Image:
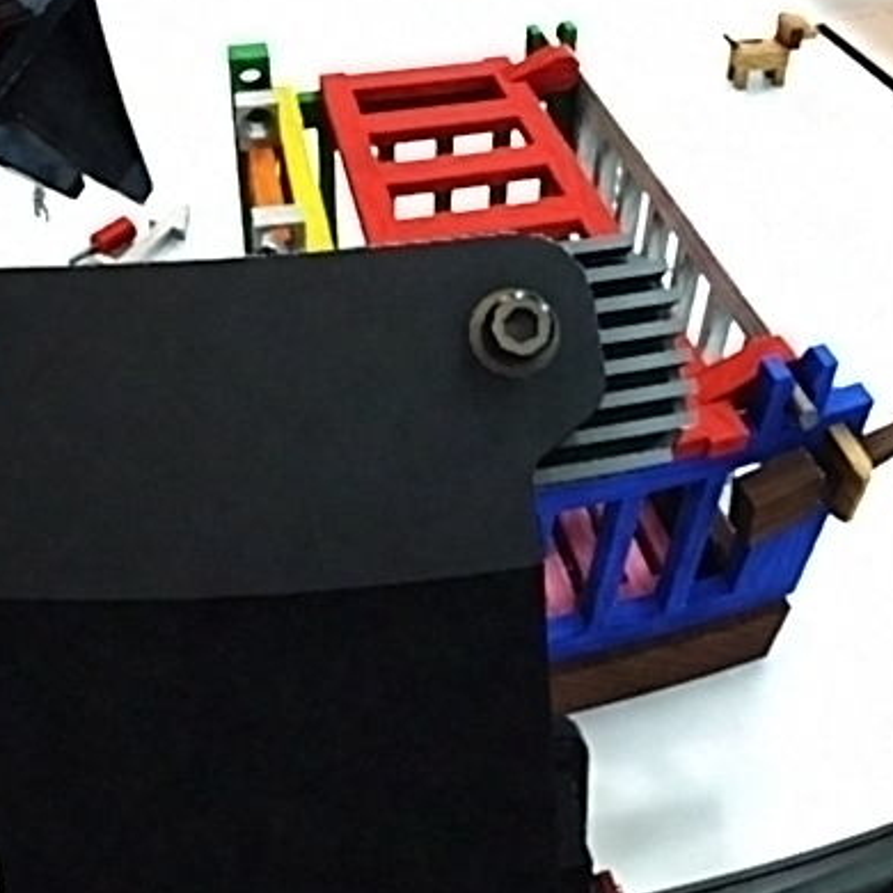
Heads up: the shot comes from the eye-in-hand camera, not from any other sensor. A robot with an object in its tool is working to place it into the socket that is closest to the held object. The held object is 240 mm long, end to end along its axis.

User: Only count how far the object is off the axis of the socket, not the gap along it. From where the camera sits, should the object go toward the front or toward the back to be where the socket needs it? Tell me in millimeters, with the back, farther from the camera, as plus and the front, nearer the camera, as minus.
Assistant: +5.0 mm
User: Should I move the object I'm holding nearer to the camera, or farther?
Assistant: I should move it farther.
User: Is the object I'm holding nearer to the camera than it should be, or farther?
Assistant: It's nearer than it should be.
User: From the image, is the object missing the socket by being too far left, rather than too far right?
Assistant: Yes
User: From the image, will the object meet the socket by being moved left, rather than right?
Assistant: No
